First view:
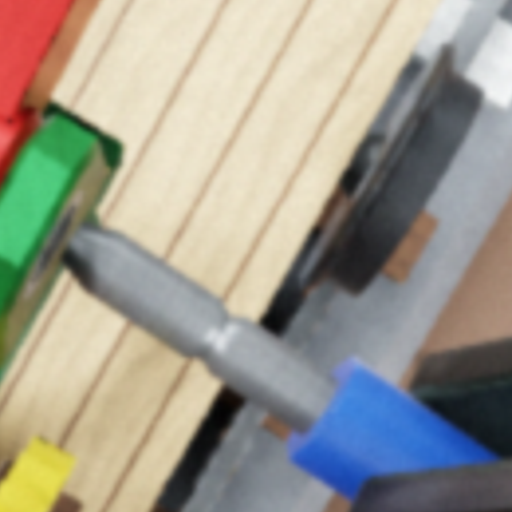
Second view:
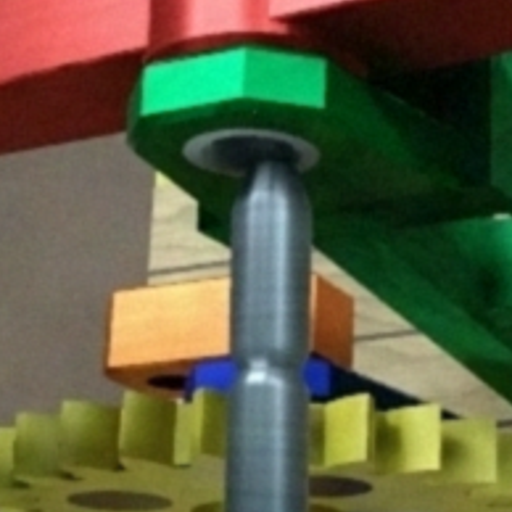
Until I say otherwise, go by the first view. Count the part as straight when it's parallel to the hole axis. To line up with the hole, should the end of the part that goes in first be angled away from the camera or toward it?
away
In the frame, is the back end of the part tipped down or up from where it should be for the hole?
down
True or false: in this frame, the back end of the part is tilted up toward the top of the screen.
False
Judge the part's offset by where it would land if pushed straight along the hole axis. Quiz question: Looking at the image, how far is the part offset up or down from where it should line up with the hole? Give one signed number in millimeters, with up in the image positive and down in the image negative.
+1.2 mm
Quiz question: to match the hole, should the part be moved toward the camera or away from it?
Toward it
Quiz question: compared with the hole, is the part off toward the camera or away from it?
Away from it
